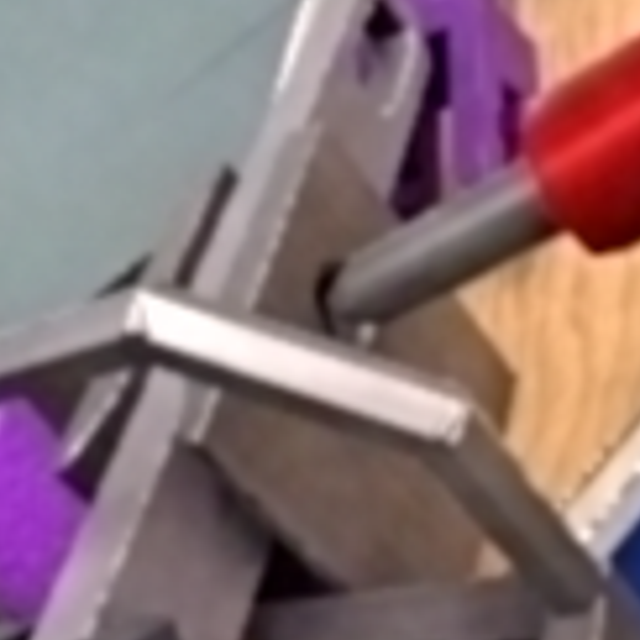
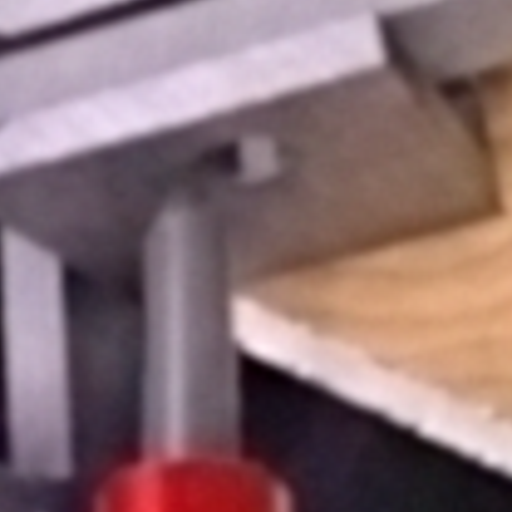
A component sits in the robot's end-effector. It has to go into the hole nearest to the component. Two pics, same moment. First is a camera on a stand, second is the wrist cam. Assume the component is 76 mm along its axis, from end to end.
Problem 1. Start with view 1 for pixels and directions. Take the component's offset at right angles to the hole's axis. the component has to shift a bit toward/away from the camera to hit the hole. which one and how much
away, 6.7 mm
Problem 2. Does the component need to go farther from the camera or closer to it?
Farther from the camera, by 6.7 mm.
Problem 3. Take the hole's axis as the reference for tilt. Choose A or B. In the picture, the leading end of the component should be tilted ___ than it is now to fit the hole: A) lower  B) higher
B
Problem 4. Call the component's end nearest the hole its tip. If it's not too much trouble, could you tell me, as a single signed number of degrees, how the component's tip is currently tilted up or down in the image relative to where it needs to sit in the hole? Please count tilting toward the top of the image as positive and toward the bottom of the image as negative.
-10°
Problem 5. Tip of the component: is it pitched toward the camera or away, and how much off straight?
Away, 7°
